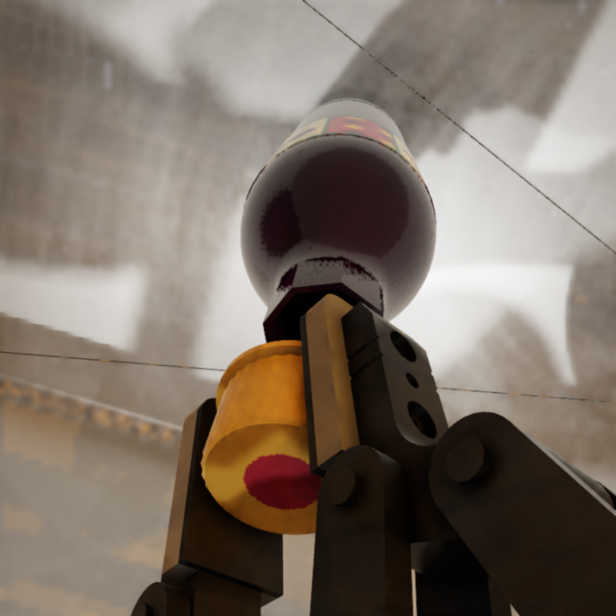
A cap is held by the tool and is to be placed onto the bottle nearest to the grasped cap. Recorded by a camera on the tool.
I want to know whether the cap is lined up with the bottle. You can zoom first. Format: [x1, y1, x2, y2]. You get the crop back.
[160, 170, 520, 530]
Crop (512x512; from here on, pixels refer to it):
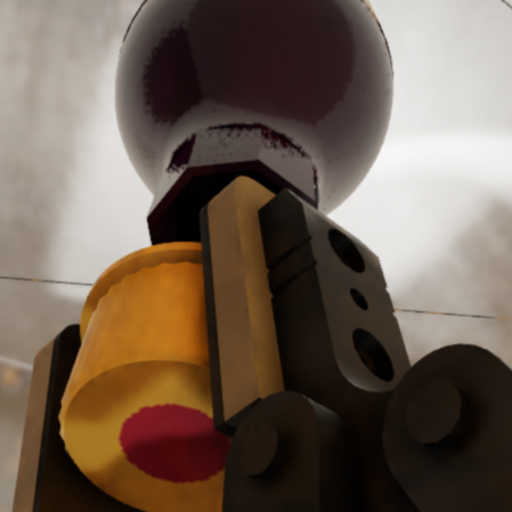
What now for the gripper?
Tilt the cap's back end 9° nearer to the camera, pivoting on its leading end. Shift the cap 3.5 mm to the right and 12.1 mm nearer to the camera. Then push it straight on.
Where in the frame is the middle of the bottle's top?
(234, 242)
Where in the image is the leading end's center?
(196, 336)
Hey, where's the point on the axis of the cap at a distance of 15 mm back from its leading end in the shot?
(181, 414)
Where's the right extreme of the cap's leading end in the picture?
(310, 355)
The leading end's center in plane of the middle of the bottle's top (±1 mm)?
no
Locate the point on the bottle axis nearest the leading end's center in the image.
(231, 265)
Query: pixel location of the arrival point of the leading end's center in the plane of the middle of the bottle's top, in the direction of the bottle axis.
(200, 309)
